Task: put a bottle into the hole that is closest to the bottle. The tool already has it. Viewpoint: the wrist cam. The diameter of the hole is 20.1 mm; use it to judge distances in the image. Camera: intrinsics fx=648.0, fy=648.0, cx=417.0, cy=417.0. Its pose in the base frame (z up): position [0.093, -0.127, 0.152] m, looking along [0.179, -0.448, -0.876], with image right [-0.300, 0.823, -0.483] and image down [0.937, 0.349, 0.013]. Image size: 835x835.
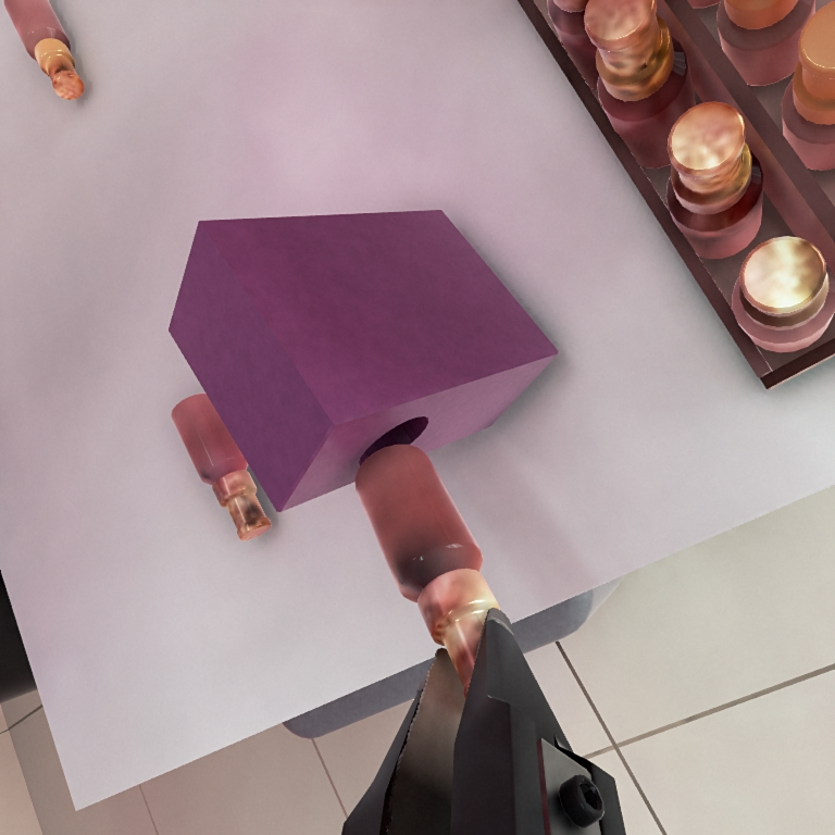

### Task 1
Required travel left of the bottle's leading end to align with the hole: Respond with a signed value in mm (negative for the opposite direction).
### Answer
-4.6
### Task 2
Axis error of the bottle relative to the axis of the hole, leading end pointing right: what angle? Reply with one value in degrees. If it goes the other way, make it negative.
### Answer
6
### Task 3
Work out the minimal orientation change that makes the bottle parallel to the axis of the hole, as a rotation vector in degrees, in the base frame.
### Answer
[-22, 13, -6]
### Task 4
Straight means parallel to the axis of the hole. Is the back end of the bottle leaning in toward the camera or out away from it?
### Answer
toward
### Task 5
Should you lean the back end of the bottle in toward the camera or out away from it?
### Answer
away
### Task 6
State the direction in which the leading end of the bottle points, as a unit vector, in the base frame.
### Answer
[-0.36, -0.83, -0.43]
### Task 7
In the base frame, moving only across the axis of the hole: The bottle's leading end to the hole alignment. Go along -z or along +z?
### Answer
-z
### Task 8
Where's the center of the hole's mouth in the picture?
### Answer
(394, 442)
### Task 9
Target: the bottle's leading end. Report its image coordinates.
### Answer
(390, 469)
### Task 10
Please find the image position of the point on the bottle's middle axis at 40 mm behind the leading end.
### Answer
(457, 608)
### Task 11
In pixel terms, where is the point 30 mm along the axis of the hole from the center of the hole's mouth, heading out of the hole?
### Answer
(465, 545)
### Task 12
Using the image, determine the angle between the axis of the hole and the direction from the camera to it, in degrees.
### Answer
73°
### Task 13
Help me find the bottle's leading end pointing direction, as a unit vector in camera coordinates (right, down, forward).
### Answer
[-0.36, -0.63, 0.68]
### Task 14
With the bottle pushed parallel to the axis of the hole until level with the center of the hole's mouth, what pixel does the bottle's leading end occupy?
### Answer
(378, 452)
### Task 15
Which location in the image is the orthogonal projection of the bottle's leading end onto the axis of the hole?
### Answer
(405, 458)
